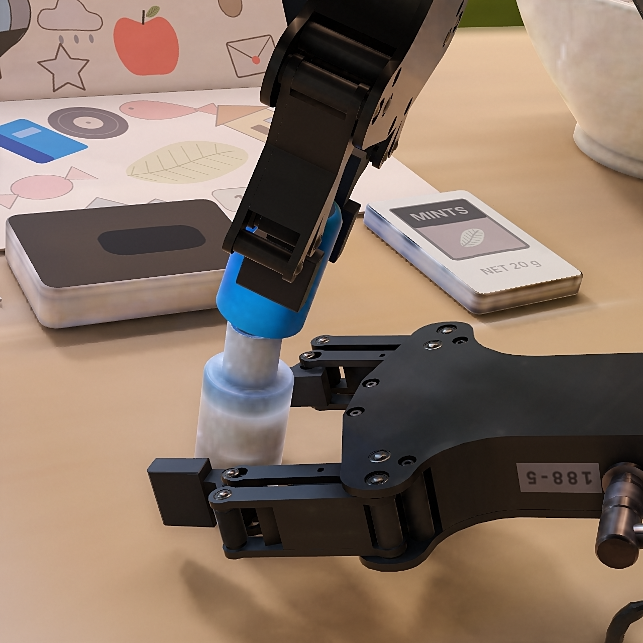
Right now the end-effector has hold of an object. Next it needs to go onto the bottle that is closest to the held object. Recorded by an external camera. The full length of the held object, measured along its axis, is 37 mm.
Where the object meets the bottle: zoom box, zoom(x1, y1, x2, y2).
zoom(190, 250, 330, 390)
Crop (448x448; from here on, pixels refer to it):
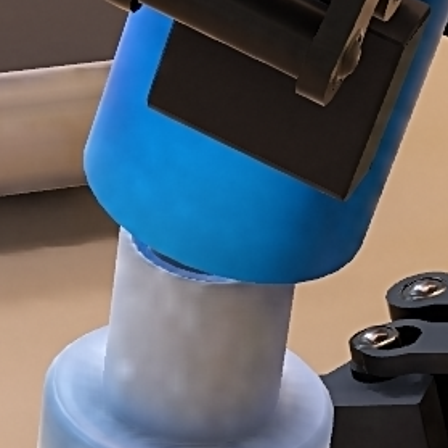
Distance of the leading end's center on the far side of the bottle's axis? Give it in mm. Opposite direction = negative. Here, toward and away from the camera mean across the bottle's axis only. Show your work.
Leading end at (225, 191), bottle at (210, 238)
Gap along the axis ≈ 2.9 mm
Pushed straight on, it lands at (221, 220)
Its miss has a component of 20.3 px farther from the camera
Scale that way ≈ 5.87 px/mm
Offset = 20.3 / 5.87 = 3.5 mm
=> 3.5
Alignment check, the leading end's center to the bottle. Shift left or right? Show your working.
Leading end at (225, 191), bottle at (210, 238)
Gap along the axis ≈ 2.9 mm
Pushed straight on, it lands at (221, 220)
Its miss has a component of 9.0 px right
Scale that way ≈ 11.31 px/mm
Offset = 9.0 / 11.31 = 0.8 mm
=> left
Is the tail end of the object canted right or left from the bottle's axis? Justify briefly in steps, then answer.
Leading end at (225, 191)
10 mm back along its center line: (257, 100)
If it were straight, that would be at (238, 93)
The difference has a component of 19.8 px right
At about 11.49 px/mm, that's 19.8 / 11.49 = 1.7 mm
Its tail end leans asin(1.7 / 10) = 10° that way, so its leading end points left
=> right
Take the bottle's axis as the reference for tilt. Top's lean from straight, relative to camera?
3° toward the camera.
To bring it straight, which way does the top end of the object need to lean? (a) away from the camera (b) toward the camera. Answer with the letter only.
a
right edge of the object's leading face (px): (365, 231)
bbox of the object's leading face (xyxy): [83, 104, 364, 284]
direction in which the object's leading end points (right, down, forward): [-0.31, 0.78, 0.54]
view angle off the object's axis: 57°
